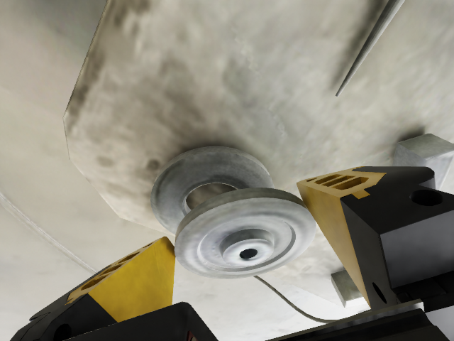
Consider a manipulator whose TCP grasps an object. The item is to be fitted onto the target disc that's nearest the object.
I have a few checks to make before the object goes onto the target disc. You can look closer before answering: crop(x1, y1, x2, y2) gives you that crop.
crop(90, 81, 350, 341)
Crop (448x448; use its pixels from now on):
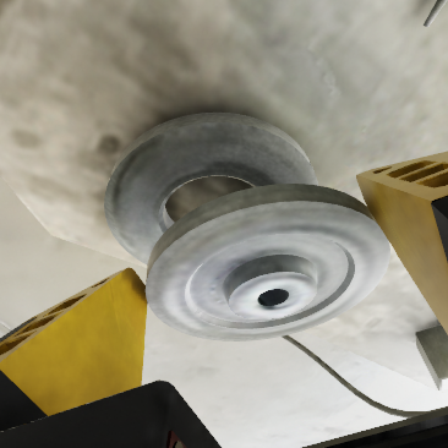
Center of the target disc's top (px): (215, 218)
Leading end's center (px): (266, 268)
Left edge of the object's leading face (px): (150, 287)
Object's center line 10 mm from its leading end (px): (271, 290)
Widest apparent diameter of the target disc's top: 204 px
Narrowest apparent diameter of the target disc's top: 144 px
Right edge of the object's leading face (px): (379, 249)
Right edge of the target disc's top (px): (315, 205)
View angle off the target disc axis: 46°
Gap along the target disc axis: 25 mm
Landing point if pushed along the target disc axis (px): (258, 223)
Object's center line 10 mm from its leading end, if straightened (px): (270, 289)
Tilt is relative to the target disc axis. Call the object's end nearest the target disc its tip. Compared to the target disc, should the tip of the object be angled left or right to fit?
Right.
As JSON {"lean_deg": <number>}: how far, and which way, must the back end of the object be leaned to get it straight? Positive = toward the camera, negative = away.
{"lean_deg": 3}
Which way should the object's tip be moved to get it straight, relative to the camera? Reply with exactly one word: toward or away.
away
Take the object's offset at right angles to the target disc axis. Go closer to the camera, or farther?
Closer.
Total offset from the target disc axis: 21 mm
